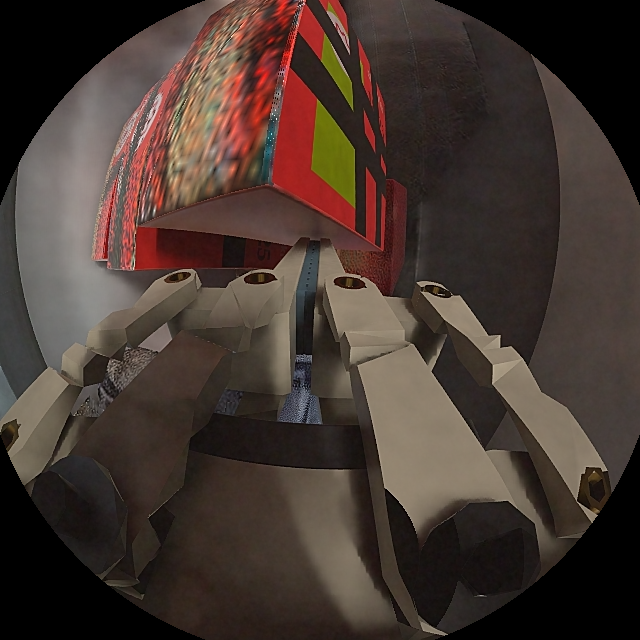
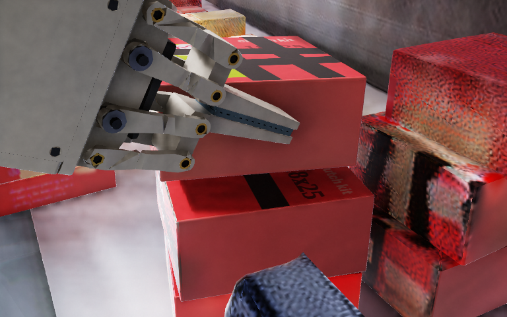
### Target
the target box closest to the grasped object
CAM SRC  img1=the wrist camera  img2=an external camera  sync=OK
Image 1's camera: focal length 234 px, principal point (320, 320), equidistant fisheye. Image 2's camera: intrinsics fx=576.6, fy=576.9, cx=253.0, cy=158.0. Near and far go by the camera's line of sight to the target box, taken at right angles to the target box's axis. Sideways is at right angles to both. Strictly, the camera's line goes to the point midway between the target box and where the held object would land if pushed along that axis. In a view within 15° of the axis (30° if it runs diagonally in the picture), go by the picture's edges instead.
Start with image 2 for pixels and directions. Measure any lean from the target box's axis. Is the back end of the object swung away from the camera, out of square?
Yes
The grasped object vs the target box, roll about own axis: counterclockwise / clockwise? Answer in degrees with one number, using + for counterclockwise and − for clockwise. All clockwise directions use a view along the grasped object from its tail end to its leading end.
1
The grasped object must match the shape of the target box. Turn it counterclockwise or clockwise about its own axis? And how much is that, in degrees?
1 degree clockwise
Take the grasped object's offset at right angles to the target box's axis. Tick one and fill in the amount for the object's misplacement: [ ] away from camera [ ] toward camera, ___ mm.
Away from camera, 13.6 mm
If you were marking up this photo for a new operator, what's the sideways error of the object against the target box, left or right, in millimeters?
Left, 10.0 mm
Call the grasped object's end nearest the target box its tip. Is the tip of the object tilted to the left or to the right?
The tip is tilted to the left.
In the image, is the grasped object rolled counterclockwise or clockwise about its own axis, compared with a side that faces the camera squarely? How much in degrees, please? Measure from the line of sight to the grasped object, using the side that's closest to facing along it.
15 degrees counterclockwise
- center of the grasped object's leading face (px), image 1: (260, 137)
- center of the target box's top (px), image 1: (247, 169)
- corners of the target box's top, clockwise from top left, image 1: (192, 48), (308, 134), (293, 270), (132, 272)
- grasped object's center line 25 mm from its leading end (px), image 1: (301, 125)
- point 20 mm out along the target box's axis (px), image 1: (274, 162)
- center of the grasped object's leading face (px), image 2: (238, 138)
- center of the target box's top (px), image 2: (253, 163)
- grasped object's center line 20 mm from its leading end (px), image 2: (239, 109)
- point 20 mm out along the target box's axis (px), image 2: (253, 135)
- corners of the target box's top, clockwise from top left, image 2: (152, 137), (308, 122), (376, 195), (175, 222)
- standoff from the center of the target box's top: 12.3 mm
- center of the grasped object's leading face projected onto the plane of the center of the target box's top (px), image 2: (238, 154)
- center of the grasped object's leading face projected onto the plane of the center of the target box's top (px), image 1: (244, 142)
